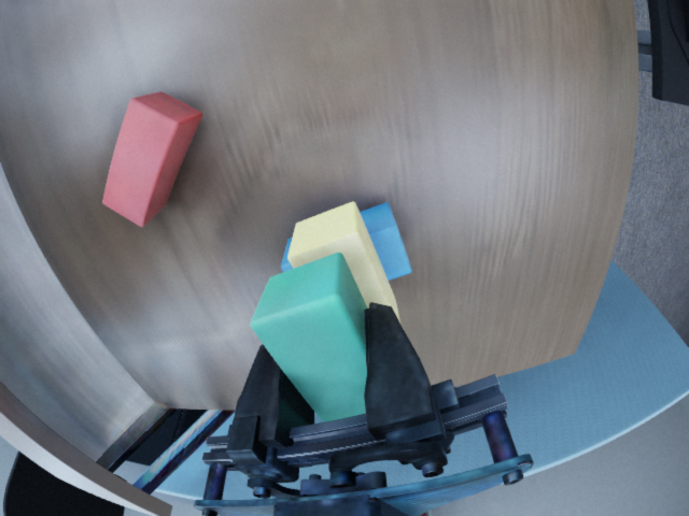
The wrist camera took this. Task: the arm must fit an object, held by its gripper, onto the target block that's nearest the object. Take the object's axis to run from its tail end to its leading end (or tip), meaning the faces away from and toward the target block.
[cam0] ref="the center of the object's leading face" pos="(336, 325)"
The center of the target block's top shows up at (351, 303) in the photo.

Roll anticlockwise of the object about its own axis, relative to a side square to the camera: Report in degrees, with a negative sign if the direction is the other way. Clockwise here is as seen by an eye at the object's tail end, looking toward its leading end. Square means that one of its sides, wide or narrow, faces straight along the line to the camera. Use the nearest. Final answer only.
+26

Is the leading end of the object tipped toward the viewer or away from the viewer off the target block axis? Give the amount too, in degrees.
7° away

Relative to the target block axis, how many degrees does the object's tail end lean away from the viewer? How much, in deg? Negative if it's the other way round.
-7

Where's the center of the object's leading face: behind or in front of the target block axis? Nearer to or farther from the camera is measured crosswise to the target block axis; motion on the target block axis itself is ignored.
Behind

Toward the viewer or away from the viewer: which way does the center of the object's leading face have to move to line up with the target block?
Toward

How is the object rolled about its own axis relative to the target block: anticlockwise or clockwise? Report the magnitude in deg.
0°

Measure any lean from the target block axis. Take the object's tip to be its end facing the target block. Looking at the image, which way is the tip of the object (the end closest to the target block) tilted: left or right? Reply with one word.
right

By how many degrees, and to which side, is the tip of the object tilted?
2° to the right

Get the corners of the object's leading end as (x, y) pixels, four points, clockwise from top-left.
(268, 276), (341, 249), (394, 363), (333, 380)

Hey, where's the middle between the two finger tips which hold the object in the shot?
(335, 345)

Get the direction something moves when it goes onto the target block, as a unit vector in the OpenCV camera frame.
[-0.01, -0.55, 0.84]

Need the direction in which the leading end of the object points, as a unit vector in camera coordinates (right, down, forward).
[0.02, -0.44, 0.90]

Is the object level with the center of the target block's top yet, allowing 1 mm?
No

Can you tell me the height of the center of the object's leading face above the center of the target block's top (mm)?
8

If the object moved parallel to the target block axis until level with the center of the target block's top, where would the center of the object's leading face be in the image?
(336, 312)

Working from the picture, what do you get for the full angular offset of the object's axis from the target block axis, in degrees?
7
